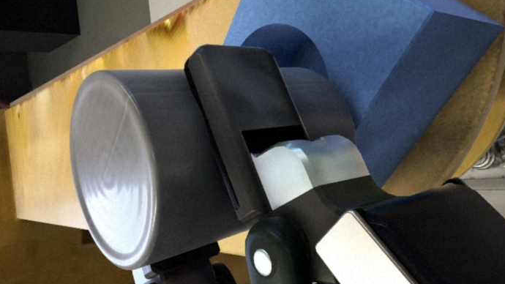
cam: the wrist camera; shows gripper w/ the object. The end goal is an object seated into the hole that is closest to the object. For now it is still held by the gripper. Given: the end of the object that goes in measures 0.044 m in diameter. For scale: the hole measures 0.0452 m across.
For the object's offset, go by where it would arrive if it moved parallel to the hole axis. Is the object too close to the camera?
Yes.
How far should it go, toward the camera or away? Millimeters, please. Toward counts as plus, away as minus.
-10.0 mm
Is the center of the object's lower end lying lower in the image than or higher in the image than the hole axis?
Lower
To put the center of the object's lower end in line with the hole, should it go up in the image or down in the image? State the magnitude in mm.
Up, 15.2 mm
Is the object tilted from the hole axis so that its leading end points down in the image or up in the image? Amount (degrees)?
Up, 0.7°
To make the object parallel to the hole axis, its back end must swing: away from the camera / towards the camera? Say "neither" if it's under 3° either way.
neither
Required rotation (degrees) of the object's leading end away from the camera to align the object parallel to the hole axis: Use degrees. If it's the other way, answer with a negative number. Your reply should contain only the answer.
+1.2
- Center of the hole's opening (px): [273, 92]
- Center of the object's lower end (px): [297, 137]
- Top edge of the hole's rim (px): [266, 23]
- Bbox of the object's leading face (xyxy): [249, 67, 357, 206]
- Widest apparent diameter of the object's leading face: 140 px
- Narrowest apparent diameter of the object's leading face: 106 px
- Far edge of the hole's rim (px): [229, 99]
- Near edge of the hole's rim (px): [329, 83]
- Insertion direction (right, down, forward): [0.73, -0.09, 0.68]
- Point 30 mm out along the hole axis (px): [201, 95]
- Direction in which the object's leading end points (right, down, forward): [0.74, -0.11, 0.66]
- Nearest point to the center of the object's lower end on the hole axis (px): [269, 92]
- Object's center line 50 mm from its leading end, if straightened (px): [157, 159]
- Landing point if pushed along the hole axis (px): [301, 136]
